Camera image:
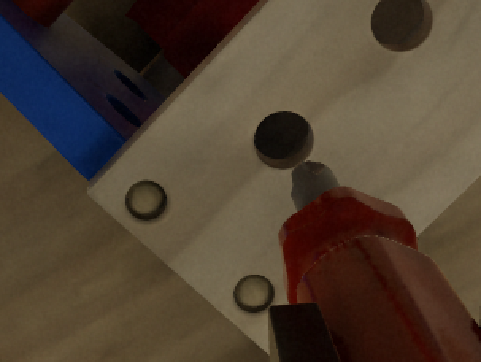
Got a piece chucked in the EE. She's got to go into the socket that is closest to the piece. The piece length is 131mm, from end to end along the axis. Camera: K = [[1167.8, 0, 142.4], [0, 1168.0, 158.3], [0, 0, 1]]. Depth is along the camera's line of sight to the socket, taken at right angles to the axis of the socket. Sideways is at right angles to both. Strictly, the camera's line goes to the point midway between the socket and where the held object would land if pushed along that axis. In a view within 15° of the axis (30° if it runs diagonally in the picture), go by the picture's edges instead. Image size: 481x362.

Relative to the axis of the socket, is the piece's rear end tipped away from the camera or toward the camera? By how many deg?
away, 0.9°
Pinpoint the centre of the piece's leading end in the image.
x=304, y=169
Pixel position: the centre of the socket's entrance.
x=283, y=140
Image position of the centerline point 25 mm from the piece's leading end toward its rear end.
x=321, y=203
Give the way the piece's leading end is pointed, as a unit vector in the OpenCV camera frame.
[0.00, -0.28, 0.96]
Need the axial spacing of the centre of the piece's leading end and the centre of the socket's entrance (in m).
0.0276 m
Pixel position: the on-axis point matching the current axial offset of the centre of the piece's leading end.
x=297, y=170
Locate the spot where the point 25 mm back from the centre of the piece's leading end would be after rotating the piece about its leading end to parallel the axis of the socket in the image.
x=320, y=202
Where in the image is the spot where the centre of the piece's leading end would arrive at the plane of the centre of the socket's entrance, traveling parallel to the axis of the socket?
x=290, y=138
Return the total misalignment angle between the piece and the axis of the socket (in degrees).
0.9°
